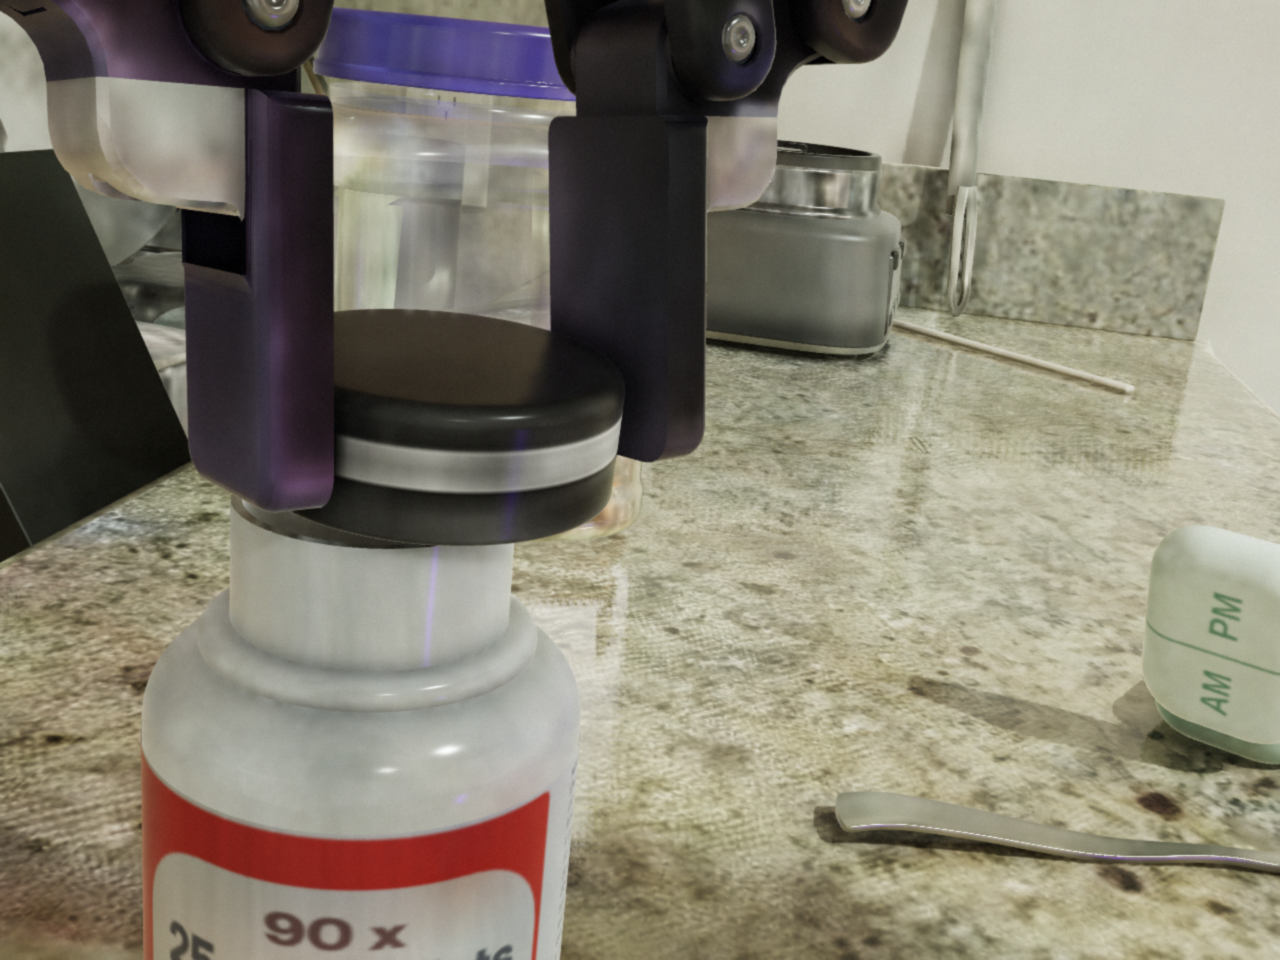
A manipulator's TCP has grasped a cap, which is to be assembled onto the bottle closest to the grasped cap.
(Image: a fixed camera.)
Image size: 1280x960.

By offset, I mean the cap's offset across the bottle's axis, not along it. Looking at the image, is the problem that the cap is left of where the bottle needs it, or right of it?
It's right of it.
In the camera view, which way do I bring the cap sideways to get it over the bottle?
To the left
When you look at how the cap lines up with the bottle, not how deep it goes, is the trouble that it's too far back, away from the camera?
No
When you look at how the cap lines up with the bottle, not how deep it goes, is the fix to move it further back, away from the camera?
Yes
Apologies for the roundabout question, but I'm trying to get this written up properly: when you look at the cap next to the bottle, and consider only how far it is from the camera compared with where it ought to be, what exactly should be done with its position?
Move it farther from the camera
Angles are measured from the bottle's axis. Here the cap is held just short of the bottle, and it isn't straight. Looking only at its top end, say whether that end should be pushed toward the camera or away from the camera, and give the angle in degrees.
Away from the camera, 3°
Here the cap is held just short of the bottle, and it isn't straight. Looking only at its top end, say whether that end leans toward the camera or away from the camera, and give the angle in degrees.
Toward the camera, 3°
